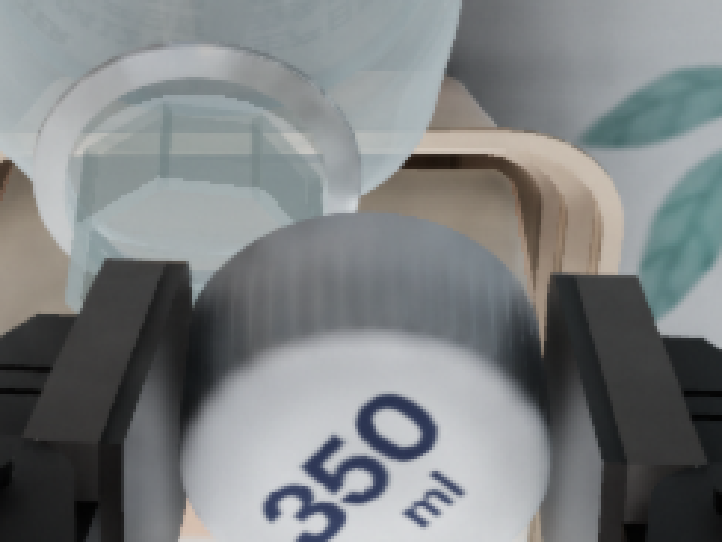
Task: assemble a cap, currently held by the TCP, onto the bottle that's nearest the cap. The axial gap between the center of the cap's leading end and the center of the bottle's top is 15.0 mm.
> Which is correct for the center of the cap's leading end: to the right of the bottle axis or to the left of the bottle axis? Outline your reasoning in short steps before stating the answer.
Leading end at (362, 346), bottle at (193, 278)
Gap along the axis ≈ 15.0 mm
Pushed straight on, it lands at (354, 231)
Its miss has a component of 161.3 px right
Scale that way ≈ 10.96 px/mm
Offset = 161.3 / 10.96 = 14.7 mm
Answer: Right
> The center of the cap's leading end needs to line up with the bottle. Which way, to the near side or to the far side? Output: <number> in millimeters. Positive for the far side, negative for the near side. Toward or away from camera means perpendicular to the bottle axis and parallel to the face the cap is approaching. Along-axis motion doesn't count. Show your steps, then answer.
Leading end at (362, 346), bottle at (193, 278)
Gap along the axis ≈ 15.0 mm
Pushed straight on, it lands at (354, 231)
Its miss has a component of 44.7 px to the near side
Scale that way ≈ 8.37 px/mm
Offset = 44.7 / 8.37 = 5.3 mm
Answer: 5.3
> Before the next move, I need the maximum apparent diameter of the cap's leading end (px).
352 px
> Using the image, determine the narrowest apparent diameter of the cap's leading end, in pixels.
259 px
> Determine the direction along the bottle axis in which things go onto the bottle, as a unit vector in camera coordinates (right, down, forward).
[-0.02, -0.57, 0.82]
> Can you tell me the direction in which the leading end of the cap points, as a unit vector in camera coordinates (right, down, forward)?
[0.00, -0.56, 0.83]
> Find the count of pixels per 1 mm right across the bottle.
10.9
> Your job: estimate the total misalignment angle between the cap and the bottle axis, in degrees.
1 degree
